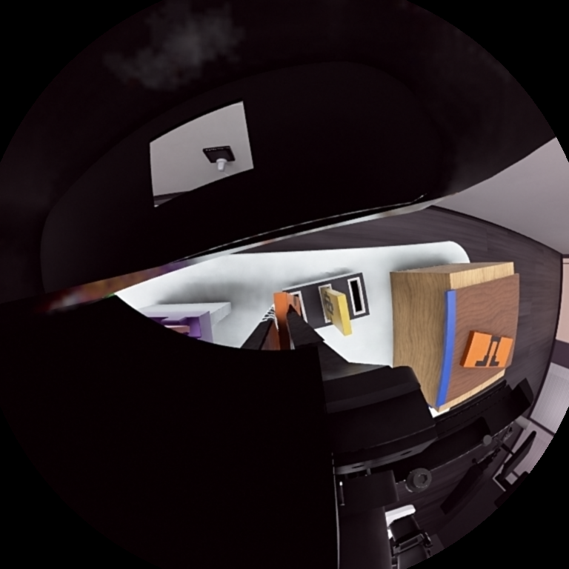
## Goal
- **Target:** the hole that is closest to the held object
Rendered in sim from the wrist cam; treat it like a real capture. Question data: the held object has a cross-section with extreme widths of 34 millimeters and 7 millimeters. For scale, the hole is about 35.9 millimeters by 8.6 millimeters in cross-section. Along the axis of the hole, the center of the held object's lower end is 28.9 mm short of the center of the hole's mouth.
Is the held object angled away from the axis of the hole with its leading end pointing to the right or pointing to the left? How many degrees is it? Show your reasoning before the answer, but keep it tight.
Leading end at [296, 315]
50 mm back along its center line: [291, 319]
If it were straight, that would be at [301, 329]
The difference has a component of 10.0 px to the left
At about 1.38 px/mm, that's 10.0 / 1.38 = 7.2 mm
Its tail end leans asin(7.2 / 50) = 8° that way, so its leading end points to the right
=> right, 8°
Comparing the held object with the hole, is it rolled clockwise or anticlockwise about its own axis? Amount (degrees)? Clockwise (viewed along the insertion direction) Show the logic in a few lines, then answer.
Across its leading end, its midline runs from [295, 297] to [298, 332]
Matched to the hole, that would run from [293, 297] to [300, 332]
So it's rolled about 7° clockwise
=> clockwise, 7°
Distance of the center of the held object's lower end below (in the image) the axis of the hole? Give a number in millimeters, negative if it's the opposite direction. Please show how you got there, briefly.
Leading end at [296, 315], hole at [298, 310]
Gap along the axis ≈ 28.9 mm
Pushed straight in, it lands at [295, 309]
Its miss has a component of 0.8 px toward the top of the picture
Scale that way ≈ 0.9 px/mm
Offset = 0.8 / 0.9 = 0.9 mm
=> -0.9
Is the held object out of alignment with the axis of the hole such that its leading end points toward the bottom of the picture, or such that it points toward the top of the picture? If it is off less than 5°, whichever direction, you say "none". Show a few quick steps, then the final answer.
Leading end at [296, 315]
50 mm back along its center line: [291, 319]
If it were straight, that would be at [301, 329]
The difference has a component of 10.0 px toward the top of the picture
At about 1.34 px/mm, that's 10.0 / 1.34 = 7.5 mm
Its tail end leans asin(7.5 / 50) = 9° that way, so its leading end points toward the bottom of the picture
=> down
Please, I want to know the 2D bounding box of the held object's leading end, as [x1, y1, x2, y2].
[291, 297, 302, 333]
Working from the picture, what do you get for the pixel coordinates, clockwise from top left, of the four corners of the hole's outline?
[289, 294], [299, 292], [306, 325], [297, 328]
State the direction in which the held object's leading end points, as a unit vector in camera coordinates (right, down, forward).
[0.14, 0.09, 0.99]
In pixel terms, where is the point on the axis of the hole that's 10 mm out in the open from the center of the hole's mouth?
[298, 312]
